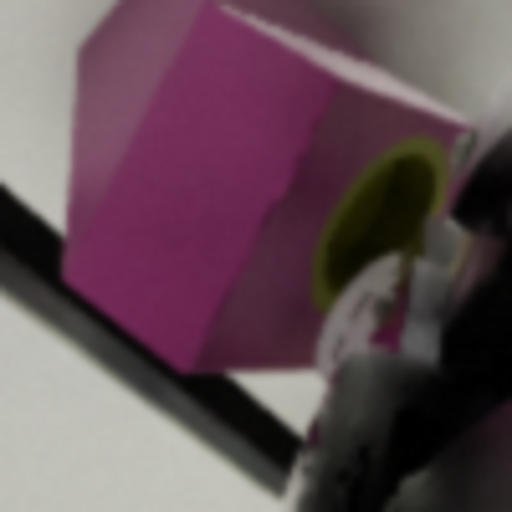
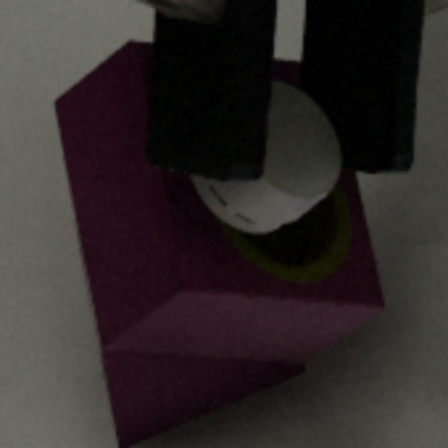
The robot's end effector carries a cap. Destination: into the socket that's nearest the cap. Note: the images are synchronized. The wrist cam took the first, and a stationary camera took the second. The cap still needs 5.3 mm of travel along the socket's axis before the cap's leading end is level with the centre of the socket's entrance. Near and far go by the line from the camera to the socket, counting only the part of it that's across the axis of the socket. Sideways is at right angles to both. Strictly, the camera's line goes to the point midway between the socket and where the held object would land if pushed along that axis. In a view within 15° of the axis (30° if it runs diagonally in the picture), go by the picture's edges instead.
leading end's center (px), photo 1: [367, 319]
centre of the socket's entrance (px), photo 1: [382, 228]
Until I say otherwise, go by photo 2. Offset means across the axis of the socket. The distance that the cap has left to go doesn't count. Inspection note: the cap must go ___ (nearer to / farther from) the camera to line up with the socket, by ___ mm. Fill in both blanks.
Farther from, 9.0 mm
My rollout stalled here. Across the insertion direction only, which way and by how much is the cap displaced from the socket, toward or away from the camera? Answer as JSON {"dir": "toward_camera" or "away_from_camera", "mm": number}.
{"dir": "toward_camera", "mm": 9.0}
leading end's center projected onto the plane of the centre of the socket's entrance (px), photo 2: [221, 189]
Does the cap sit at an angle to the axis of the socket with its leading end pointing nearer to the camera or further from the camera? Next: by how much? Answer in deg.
1.6° nearer
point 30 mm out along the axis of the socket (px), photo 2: [388, 123]
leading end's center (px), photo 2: [239, 175]
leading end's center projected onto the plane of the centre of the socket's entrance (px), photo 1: [339, 300]
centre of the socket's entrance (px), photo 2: [280, 202]
